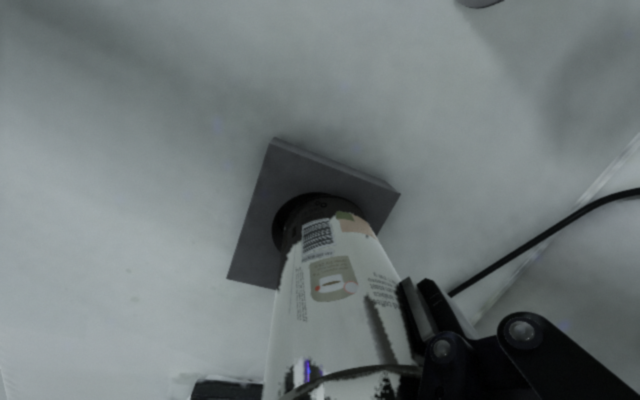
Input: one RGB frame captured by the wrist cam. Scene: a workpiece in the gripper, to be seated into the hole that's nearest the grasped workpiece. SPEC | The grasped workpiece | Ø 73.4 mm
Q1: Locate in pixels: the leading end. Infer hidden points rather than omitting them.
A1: [326, 233]
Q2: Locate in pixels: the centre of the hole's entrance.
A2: [314, 231]
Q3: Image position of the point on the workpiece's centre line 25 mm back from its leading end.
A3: [329, 251]
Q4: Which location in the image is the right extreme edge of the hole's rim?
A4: [356, 224]
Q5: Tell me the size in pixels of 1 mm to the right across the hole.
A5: 1.2
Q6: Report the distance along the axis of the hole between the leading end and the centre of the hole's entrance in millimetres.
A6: 1.5 mm
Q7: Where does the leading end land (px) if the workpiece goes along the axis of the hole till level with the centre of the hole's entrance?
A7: [325, 233]
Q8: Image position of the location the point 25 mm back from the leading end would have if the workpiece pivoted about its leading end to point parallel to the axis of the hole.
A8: [330, 251]
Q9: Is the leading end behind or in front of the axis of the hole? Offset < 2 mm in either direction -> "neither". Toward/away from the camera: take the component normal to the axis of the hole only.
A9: Behind
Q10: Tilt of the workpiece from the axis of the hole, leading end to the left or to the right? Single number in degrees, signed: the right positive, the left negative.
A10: 0.7
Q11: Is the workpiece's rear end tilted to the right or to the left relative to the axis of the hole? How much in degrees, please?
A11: Left, 0.7°
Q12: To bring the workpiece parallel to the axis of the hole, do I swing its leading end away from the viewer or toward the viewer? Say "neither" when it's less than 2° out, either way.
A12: neither
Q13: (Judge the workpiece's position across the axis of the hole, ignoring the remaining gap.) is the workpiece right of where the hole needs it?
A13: yes
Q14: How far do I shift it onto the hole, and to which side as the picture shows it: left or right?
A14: 9.3 mm to the left
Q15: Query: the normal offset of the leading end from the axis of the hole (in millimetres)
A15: 9.8 mm
